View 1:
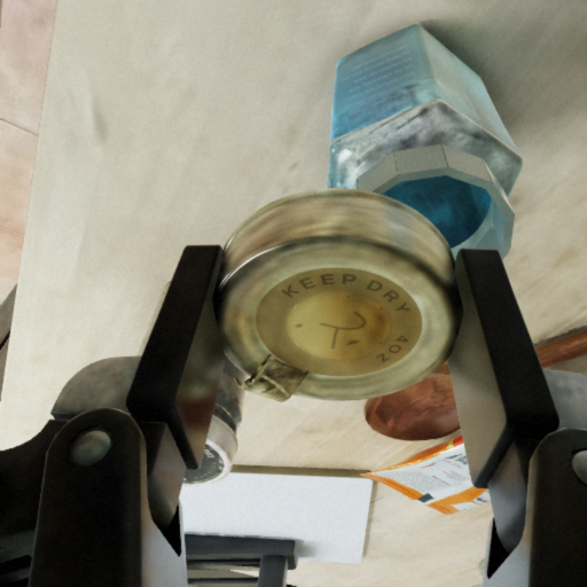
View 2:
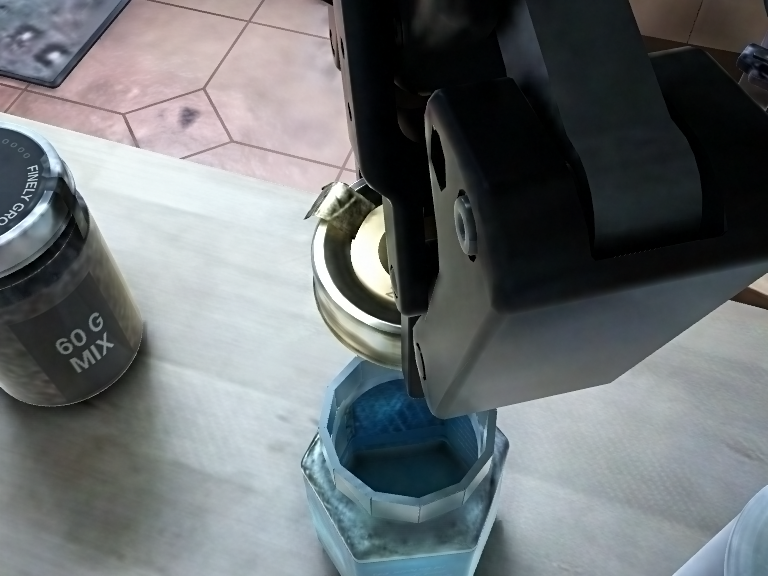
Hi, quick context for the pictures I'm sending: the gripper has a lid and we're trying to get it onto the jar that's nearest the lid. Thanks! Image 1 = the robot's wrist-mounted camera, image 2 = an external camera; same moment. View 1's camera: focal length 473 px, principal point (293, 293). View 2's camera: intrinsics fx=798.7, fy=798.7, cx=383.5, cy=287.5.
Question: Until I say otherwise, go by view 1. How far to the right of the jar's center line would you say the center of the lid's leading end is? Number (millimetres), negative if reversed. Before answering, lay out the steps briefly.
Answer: Leading end at (334, 287), jar at (425, 243)
Gap along the axis ≈ 24.3 mm
Pushed straight on, it lands at (336, 219)
Its miss has a component of 86.5 px to the left
Scale that way ≈ 4.09 px/mm
Offset = 86.5 / 4.09 = 21.1 mm
Answer: -21.1
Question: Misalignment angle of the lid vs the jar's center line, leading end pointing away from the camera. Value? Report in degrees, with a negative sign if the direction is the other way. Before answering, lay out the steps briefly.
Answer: Leading end at (334, 287)
10 mm back along its center line: (334, 323)
If it were straight, that would be at (333, 322)
The difference has a component of 0.7 px further from the camera
At about 3.55 px/mm, that's 0.7 / 3.55 = 0.2 mm
Its back end leans asin(0.2 / 10) = 1° that way, so its leading end points nearer to the camera
Answer: -1
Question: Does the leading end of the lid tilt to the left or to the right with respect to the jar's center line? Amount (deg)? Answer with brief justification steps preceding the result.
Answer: Leading end at (334, 287)
10 mm back along its center line: (334, 323)
If it were straight, that would be at (333, 322)
The difference has a component of 0.2 px to the right
At about 5.13 px/mm, that's 0.2 / 5.13 = 0.0 mm
Its back end leans asin(0.0 / 10) = 0° that way
Answer: 0°
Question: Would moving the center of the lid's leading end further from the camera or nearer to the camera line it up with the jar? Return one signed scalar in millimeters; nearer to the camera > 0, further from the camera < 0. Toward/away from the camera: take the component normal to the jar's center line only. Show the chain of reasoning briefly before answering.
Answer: View 1: leading end at (334, 287), jar at (425, 243)
View 2: leading end at (419, 278), jar at (408, 418)
Let g be the gap along the axis, d the offset away from view 1's camera, and s the offset to the right in view 1
s ≈ -21.1 mm
In view 1 it looks 4.9 mm out along the axis: 0.63 g + 0.77 d + 0.11 s = 4.9
In view 2 it looks 0.9 mm across the axis (right is positive): -0.91 d + 0.41 s = 0.9
Solving: g = 24.3 mm, d = -10.5 mm
Answer: -10.5
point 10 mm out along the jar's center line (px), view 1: (430, 269)
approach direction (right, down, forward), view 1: [0.08, -0.69, 0.72]
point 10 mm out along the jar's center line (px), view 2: (409, 399)
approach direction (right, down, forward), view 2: [0.00, 0.57, 0.82]
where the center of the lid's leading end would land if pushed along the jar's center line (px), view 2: (416, 334)
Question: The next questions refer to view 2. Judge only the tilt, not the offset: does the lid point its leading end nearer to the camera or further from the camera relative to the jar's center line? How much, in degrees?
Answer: 1° further
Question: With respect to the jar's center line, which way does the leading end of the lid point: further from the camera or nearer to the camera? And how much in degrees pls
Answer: 1° further
